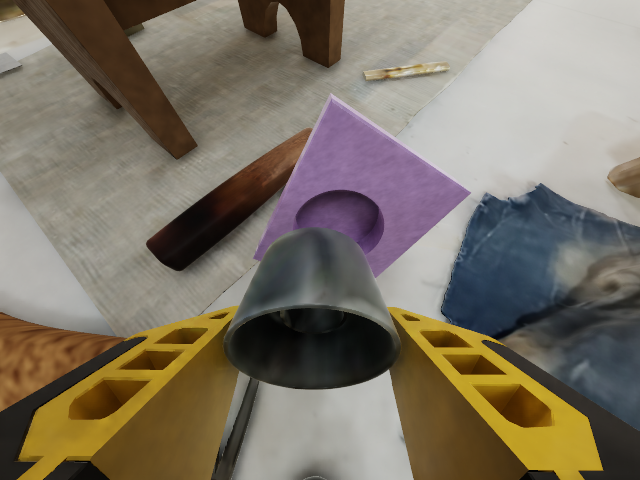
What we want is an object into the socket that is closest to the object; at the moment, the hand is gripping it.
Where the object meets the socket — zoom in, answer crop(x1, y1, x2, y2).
crop(170, 120, 470, 420)
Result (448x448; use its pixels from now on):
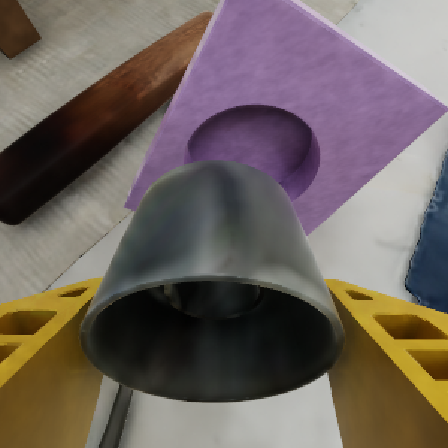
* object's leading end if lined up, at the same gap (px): (257, 227)
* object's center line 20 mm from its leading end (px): (215, 269)
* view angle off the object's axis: 45°
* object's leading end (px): (216, 220)
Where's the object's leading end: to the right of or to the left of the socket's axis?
left
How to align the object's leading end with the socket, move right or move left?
right
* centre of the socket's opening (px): (251, 166)
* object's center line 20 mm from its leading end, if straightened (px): (214, 271)
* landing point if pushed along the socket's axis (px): (218, 160)
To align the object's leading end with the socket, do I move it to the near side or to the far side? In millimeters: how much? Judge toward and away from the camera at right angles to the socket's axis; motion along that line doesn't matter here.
3.8 mm to the far side
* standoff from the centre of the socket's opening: 34.3 mm
